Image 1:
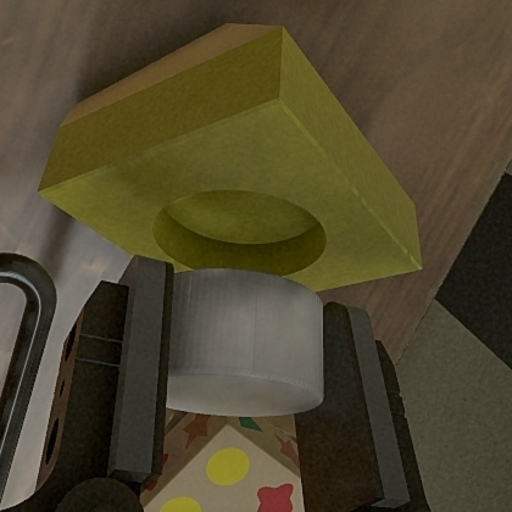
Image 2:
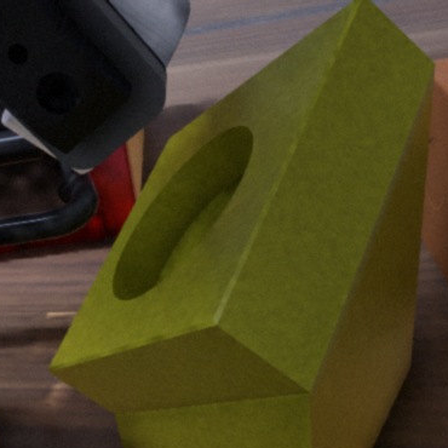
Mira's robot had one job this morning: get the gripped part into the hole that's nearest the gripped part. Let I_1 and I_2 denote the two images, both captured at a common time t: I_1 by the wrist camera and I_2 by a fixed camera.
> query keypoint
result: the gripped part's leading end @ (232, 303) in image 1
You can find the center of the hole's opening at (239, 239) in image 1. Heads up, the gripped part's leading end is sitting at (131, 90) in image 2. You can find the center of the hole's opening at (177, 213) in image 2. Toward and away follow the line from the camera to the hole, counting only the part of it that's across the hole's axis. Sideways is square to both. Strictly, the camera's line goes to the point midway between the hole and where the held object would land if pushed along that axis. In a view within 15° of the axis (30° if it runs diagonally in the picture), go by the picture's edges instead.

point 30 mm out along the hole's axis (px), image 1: (228, 361)
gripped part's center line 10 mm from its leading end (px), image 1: (229, 352)
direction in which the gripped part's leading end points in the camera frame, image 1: [0.05, -0.84, 0.55]
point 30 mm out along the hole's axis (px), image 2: (60, 124)
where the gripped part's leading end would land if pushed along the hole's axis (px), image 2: (218, 161)
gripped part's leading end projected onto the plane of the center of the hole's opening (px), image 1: (241, 211)

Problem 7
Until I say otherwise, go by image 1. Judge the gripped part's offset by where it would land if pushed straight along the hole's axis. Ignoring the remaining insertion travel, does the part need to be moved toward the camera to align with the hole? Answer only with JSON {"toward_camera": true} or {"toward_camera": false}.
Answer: {"toward_camera": false}

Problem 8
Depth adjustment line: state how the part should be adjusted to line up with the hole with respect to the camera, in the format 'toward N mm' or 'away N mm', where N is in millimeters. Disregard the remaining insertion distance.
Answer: away 13.1 mm

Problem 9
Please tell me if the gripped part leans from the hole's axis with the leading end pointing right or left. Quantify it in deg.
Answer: 1° left

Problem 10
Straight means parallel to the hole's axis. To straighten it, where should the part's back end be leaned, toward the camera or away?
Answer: It should be leaned toward the camera.

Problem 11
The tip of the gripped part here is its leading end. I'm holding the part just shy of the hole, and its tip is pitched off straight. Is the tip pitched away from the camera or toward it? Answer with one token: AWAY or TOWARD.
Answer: TOWARD
